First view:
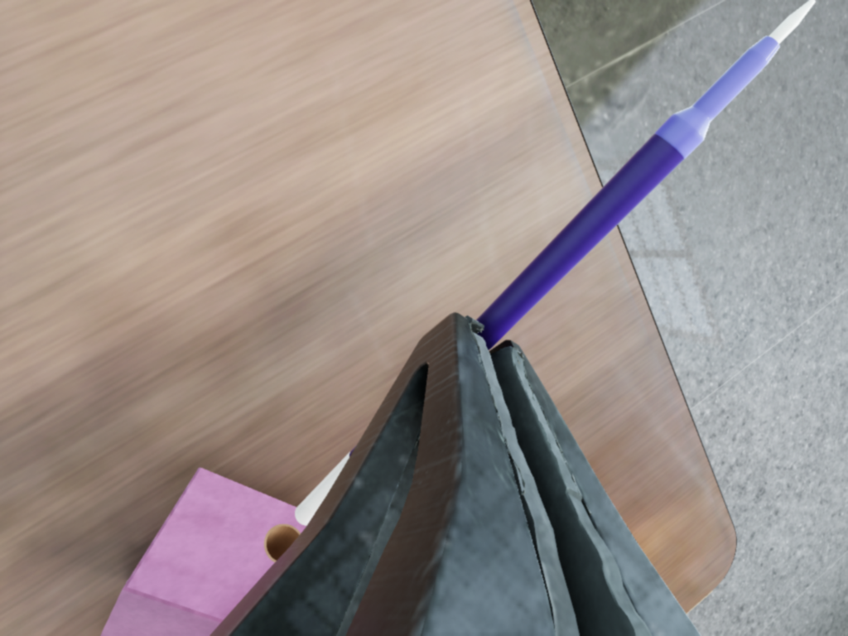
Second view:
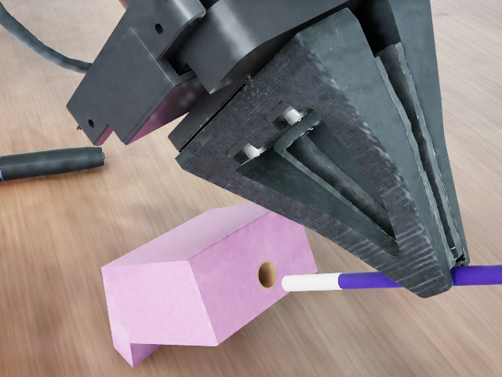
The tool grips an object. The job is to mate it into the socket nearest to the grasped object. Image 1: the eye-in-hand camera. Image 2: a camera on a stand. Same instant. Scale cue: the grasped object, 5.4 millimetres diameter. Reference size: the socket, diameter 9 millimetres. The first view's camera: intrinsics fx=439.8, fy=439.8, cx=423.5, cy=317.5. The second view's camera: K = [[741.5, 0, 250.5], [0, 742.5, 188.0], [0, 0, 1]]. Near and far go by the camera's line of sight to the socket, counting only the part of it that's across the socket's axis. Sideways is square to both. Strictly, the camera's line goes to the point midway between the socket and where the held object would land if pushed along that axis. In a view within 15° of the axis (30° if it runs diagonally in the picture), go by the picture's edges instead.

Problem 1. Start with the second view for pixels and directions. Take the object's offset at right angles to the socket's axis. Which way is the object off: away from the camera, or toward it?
away
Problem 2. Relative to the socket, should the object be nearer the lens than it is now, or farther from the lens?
Nearer
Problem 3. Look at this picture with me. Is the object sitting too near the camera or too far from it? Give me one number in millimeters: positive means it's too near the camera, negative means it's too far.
-0.6 mm
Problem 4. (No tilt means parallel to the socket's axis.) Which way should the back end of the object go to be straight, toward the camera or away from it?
Away from the camera, by 5.1°.
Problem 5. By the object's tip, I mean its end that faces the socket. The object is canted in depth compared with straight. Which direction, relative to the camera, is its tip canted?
Away from the camera
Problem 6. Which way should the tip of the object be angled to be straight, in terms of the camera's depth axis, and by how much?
Toward the camera, 5.1°
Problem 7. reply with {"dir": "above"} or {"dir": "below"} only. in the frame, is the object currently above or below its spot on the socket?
{"dir": "below"}
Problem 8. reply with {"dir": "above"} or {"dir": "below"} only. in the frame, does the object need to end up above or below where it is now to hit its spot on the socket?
{"dir": "above"}
